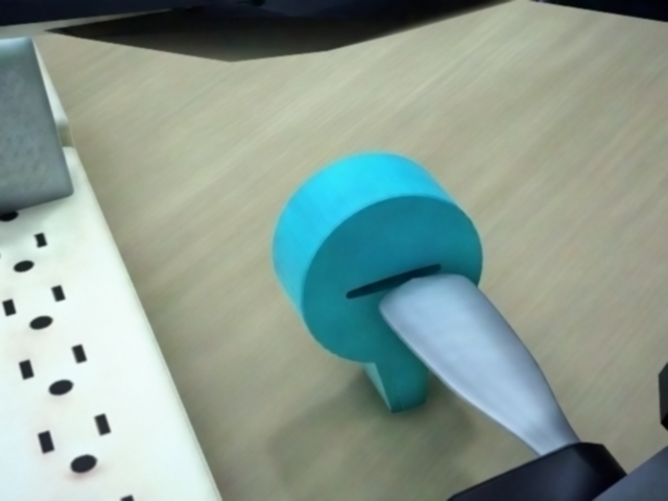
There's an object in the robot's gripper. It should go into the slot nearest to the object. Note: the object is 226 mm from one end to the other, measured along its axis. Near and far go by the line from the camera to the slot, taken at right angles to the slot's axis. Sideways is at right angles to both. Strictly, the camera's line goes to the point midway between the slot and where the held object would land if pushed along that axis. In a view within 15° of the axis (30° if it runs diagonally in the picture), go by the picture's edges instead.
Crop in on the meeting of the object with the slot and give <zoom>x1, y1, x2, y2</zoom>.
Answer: <zoom>300, 211, 590, 501</zoom>
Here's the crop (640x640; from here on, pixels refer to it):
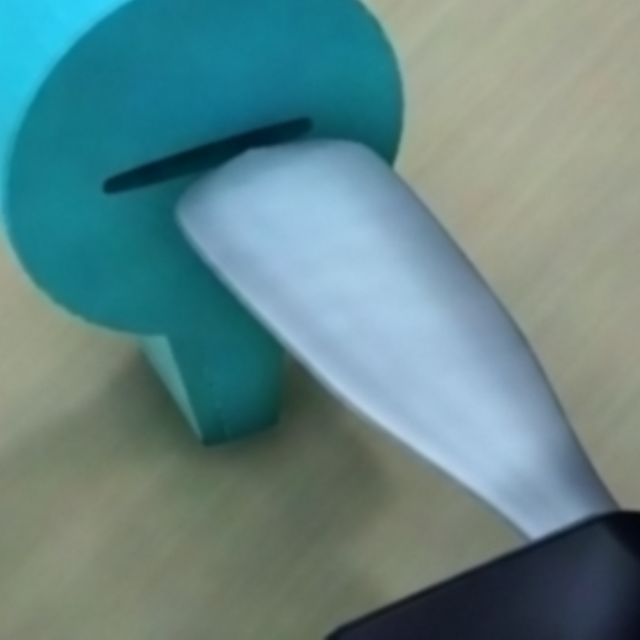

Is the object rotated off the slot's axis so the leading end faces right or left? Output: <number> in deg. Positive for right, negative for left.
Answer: -1

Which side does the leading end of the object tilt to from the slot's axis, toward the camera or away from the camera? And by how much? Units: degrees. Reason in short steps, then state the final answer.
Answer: Leading end at (251,155)
50 mm back along its center line: (482,442)
If it were straight, that would be at (462,431)
The difference has a component of 21.4 px away from the camera
At about 8.0 px/mm, that's 21.4 / 8.0 = 2.7 mm
Its rear end leans asin(2.7 / 50) = 3° that way, so its leading end points toward the camera
So: toward, 3 degrees

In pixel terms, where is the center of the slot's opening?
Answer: (208,156)

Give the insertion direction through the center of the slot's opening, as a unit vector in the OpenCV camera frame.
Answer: [-0.33, -0.48, 0.81]

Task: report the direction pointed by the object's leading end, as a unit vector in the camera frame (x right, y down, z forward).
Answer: [-0.37, -0.50, 0.78]

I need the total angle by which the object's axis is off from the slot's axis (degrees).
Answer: 3 degrees
